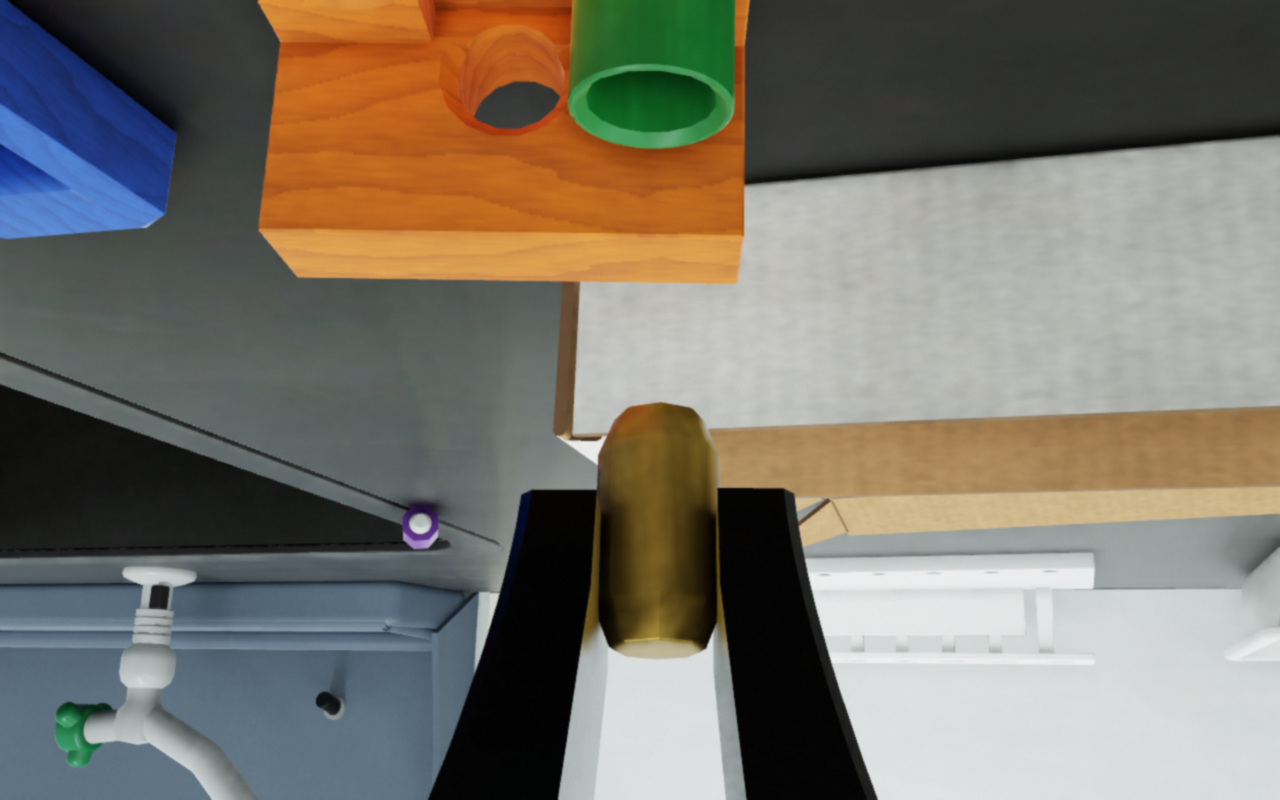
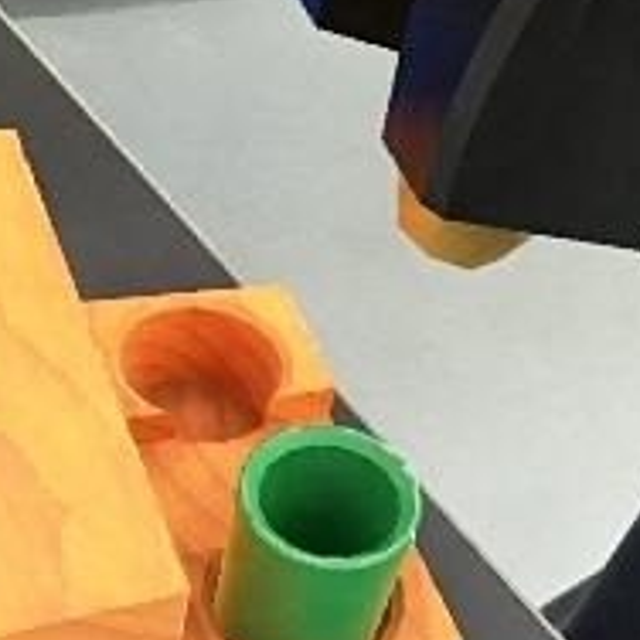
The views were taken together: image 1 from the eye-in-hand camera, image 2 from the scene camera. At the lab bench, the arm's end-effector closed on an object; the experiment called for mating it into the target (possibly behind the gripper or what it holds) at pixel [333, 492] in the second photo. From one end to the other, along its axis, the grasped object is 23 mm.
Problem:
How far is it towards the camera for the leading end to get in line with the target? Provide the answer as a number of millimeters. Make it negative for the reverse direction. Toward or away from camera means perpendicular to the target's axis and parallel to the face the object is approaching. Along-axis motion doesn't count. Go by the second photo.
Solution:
-0.3
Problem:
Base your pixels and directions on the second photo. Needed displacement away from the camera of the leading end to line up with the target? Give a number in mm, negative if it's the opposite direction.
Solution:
+0.3
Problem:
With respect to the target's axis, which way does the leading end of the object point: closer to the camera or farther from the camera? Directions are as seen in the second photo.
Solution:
Closer
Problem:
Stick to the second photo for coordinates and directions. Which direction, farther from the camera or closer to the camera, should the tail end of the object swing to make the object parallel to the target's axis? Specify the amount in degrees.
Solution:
4 degrees closer
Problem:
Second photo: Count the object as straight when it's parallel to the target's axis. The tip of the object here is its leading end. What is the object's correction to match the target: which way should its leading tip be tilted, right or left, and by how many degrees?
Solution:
Right, 7 degrees
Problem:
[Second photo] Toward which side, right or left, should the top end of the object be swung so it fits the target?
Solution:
left
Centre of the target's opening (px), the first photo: (650, 110)
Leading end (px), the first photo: (659, 418)
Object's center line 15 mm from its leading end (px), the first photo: (658, 565)
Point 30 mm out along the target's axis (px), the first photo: (643, 377)
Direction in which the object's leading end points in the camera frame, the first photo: [0.01, -0.91, 0.40]
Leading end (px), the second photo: (446, 233)
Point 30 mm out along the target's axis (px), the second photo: (400, 266)
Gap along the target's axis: 34.8 mm
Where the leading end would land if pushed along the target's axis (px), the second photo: (358, 501)
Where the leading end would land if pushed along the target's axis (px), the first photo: (666, 101)
